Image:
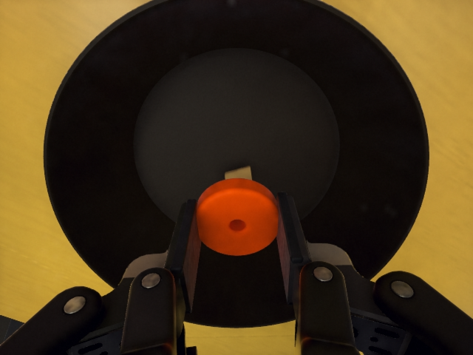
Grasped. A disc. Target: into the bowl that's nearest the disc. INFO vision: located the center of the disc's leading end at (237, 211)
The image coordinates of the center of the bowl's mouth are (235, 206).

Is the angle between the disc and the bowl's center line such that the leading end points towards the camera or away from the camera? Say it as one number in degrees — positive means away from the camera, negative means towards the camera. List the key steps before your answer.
If it were straight, the disc would be seen about 33° from end-on
It's seen about 38° from end-on
Its back end leans 38 - 33 = 5° away from the camera, so its leading end points towards the camera
Answer: -5
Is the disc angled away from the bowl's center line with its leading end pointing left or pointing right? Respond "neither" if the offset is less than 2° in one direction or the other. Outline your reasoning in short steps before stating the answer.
Leading end at (237, 211)
10 mm back along its center line: (237, 226)
If it were straight, that would be at (237, 224)
The difference has a component of 0.3 px right
At about 2.41 px/mm, that's 0.3 / 2.41 = 0.1 mm
Its back end leans asin(0.1 / 10) = 1° that way, so its leading end points left
Answer: neither
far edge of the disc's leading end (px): (236, 241)
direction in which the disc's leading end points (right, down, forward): [-0.01, -0.52, 0.85]
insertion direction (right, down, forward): [0.00, -0.44, 0.90]
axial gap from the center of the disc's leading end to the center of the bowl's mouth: 3.0 mm
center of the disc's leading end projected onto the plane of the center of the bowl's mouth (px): (237, 207)
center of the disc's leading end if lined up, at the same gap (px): (235, 210)
